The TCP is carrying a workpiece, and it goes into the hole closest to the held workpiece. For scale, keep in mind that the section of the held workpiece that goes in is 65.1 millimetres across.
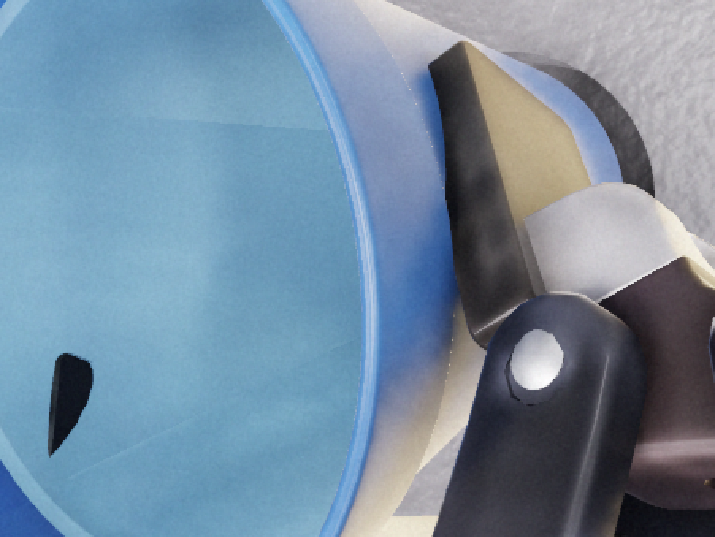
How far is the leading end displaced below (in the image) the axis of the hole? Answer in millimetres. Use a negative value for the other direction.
0.2

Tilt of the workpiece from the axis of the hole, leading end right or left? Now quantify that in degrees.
Right, 8°

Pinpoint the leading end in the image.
(481, 203)

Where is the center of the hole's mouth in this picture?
(499, 198)

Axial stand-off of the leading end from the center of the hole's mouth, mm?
Can't tell exactly when looking along the axis: roughly 1 to 23 mm. A look from the side would settle it.

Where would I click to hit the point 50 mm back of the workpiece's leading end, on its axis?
(358, 223)

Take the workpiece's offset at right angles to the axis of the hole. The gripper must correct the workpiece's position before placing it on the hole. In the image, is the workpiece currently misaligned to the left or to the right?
To the right

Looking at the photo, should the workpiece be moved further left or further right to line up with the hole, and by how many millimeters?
Further left, 0.8 mm

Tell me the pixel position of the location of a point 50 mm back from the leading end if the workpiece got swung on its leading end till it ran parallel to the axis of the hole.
(399, 217)

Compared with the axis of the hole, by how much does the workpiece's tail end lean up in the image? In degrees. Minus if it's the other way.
-1

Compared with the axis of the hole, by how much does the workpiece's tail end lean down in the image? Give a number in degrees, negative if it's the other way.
1

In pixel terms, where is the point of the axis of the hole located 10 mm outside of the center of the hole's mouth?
(488, 200)

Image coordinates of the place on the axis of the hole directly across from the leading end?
(477, 202)

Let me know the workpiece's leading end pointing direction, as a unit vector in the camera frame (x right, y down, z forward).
[0.57, -0.08, 0.82]

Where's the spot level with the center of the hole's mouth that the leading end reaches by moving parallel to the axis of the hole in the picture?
(502, 199)
